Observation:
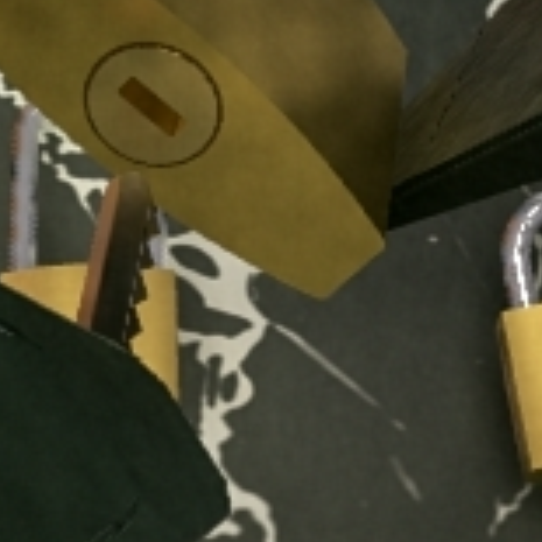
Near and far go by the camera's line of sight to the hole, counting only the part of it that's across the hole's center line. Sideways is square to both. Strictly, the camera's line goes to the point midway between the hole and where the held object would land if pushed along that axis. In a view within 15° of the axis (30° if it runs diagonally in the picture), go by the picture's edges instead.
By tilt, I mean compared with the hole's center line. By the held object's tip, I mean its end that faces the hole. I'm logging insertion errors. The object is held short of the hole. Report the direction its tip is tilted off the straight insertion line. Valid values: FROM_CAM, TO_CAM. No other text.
TO_CAM
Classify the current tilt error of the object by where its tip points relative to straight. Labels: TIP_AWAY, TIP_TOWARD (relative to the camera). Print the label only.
TIP_TOWARD
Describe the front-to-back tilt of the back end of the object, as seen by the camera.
Leaning away from the camera
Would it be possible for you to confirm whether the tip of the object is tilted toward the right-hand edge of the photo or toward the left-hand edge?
It is tilted toward the left-hand edge.
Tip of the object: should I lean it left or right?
Right.
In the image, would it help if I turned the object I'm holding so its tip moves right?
Yes
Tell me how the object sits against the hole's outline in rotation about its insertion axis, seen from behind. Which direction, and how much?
Clockwise, 10 degrees
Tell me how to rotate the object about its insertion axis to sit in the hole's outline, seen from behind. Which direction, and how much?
Counterclockwise, 10 degrees
